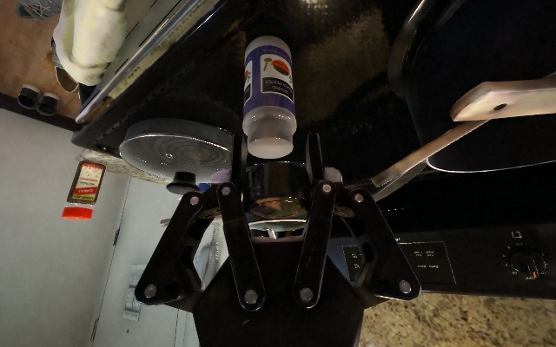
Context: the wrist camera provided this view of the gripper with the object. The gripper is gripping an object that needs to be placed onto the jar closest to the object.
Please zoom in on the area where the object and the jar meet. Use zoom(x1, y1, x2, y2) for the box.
zoom(180, 40, 370, 230)
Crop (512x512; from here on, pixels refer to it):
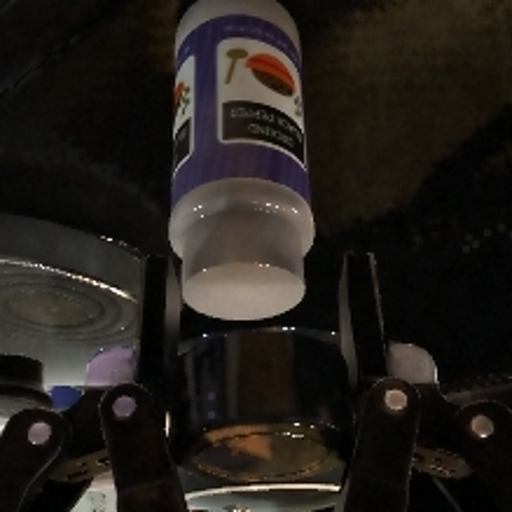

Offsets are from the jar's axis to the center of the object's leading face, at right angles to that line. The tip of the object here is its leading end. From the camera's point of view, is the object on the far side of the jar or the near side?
The near side

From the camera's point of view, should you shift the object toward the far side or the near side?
The far side

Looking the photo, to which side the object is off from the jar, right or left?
Right

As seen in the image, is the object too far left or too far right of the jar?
Too far right

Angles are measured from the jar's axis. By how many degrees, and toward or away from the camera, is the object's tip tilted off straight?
8 degrees, away from the camera.

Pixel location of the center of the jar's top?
(243, 294)

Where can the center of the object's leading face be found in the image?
(259, 376)

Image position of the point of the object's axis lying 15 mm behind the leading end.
(261, 431)

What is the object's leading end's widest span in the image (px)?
176

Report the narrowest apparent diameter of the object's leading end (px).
81

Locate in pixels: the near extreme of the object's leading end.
(259, 330)

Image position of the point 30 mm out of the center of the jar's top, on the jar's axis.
(245, 385)

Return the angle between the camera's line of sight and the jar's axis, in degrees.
62

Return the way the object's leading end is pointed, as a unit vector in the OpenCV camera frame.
[-0.04, -0.88, 0.48]
